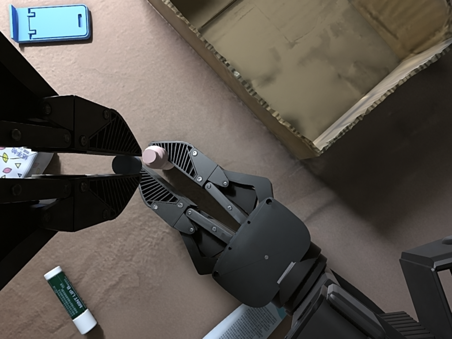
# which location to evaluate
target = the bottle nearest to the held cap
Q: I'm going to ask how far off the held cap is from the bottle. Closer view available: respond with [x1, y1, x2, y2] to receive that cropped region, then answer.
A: [100, 120, 200, 220]
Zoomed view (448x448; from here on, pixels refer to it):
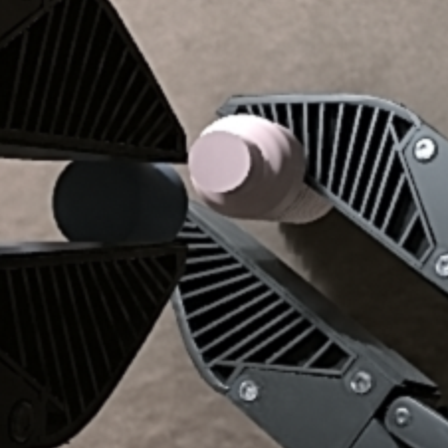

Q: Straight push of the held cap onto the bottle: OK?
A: Not yet. Swing the held cap's rear end 2.5 degrees up in the image and 14.5 degrees closer to the camera, pivoting on its leading end. Move the held cap 9.1 mm up in the image and 2.5 mm closer to the camera. Then guide it straight on.
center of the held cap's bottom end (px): [149, 204]
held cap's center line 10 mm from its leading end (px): [112, 202]
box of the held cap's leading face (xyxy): [108, 157, 191, 250]
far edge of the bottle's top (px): [187, 156]
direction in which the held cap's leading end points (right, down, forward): [0.25, 0.01, 0.97]
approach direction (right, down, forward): [0.00, 0.01, 1.00]
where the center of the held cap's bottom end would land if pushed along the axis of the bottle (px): [198, 208]
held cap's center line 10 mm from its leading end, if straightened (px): [128, 202]
